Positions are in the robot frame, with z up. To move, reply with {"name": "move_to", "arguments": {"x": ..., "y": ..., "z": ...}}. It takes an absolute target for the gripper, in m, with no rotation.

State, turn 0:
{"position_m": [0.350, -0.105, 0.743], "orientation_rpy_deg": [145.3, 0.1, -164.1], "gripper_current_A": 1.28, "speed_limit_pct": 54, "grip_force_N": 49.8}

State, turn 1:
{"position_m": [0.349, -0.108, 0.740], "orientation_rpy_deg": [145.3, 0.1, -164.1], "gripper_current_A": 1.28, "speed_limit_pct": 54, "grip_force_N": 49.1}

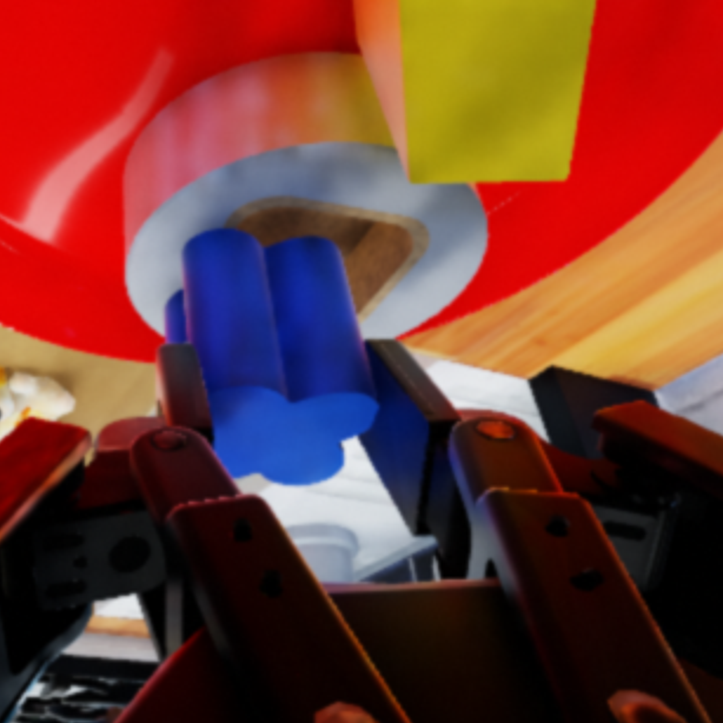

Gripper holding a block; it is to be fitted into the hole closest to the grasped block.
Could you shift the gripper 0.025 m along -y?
{"name": "move_to", "arguments": {"x": 0.349, "y": -0.133, "z": 0.740}}
